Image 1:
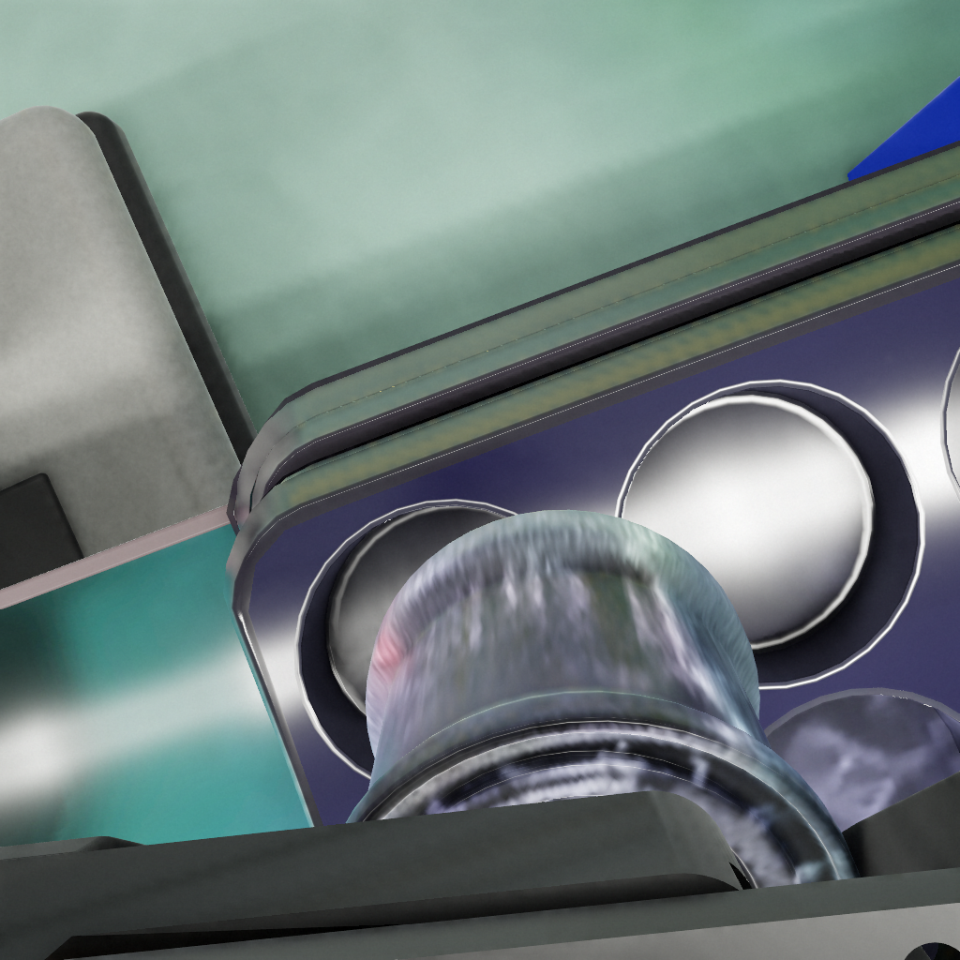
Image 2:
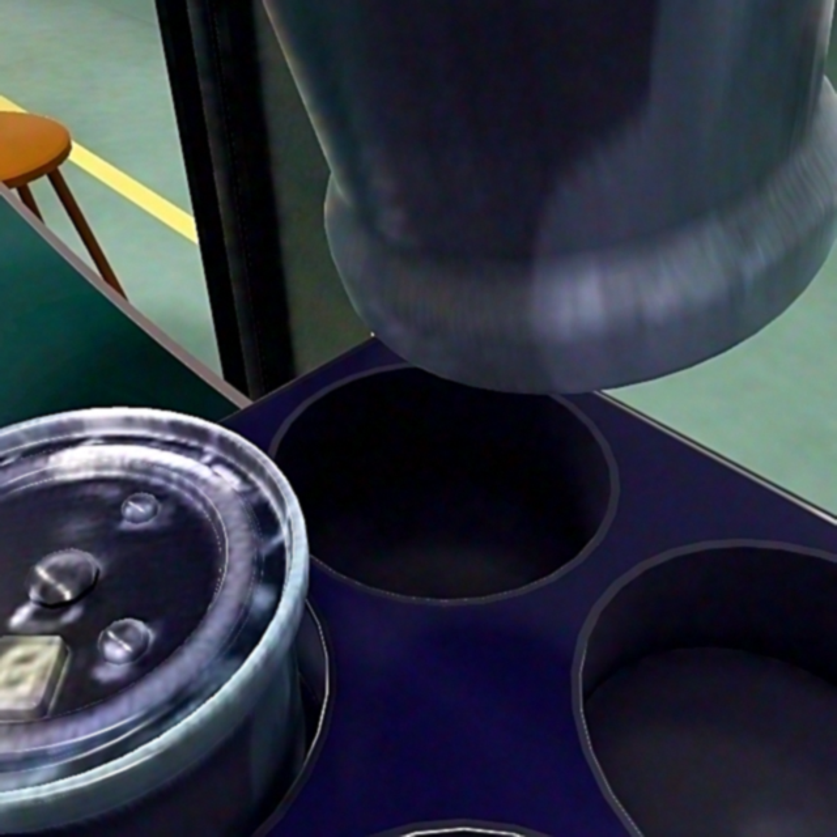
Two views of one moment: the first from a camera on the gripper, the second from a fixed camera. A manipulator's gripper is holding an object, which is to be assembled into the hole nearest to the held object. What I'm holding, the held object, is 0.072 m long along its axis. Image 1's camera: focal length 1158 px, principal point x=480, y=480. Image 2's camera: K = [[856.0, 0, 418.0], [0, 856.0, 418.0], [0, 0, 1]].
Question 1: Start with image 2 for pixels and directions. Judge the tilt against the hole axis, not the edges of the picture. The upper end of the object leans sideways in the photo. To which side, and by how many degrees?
Left, 13°

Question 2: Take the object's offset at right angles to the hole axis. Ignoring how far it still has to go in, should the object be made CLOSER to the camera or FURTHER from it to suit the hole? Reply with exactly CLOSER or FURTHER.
FURTHER

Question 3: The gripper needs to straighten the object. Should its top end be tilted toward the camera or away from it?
away

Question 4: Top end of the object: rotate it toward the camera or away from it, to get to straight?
Away

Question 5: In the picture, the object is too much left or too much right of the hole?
Too much right
